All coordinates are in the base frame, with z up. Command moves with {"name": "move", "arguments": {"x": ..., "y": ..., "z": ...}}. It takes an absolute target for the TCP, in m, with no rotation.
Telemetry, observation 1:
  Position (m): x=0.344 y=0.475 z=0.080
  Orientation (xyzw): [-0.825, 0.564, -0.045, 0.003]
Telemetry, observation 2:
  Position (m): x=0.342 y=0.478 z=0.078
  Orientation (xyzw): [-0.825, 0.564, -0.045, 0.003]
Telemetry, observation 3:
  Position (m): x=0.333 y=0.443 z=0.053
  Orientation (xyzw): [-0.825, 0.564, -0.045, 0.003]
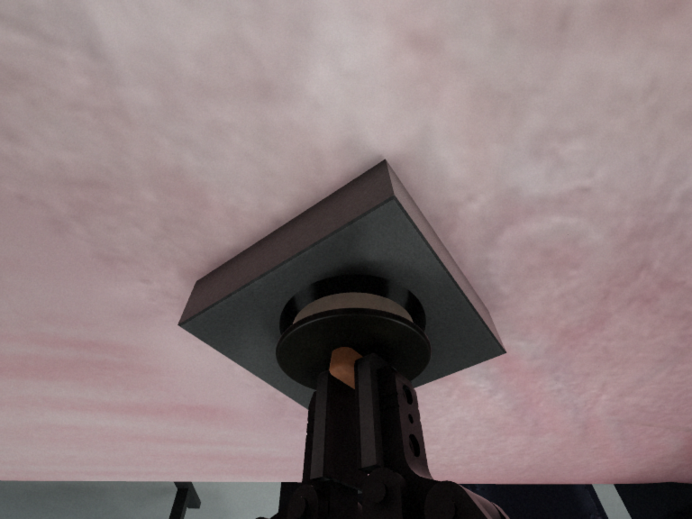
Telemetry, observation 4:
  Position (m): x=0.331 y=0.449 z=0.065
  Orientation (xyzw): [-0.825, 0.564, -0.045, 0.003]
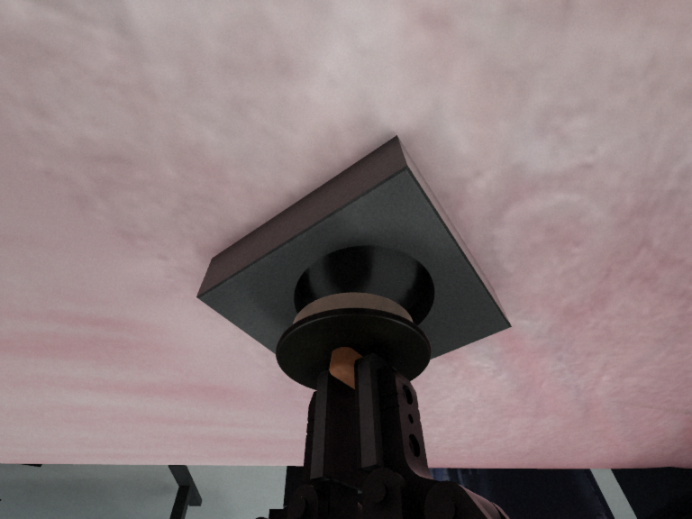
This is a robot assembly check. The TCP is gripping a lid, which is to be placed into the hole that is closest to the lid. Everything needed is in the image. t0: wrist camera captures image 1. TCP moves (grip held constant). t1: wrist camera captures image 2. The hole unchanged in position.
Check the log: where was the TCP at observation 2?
x=0.342 y=0.478 z=0.078

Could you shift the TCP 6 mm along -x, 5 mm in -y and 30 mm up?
{"name": "move", "arguments": {"x": 0.325, "y": 0.444, "z": 0.095}}

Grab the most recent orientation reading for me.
[-0.825, 0.564, -0.045, 0.003]
